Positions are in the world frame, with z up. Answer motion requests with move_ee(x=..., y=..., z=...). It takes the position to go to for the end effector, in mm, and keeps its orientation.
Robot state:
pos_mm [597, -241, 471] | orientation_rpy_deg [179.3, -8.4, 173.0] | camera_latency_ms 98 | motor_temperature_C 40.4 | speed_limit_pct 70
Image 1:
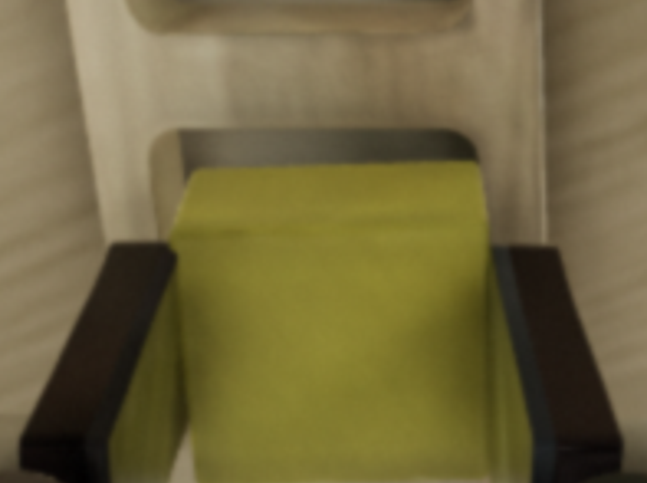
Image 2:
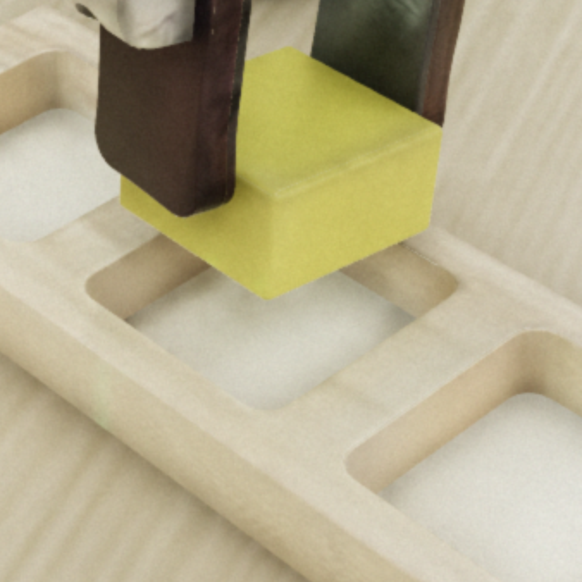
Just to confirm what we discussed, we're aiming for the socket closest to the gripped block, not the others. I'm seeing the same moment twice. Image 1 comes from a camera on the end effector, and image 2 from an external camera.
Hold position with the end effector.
move_ee(x=597, y=-241, z=471)
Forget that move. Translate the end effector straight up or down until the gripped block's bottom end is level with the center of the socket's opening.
move_ee(x=597, y=-241, z=463)
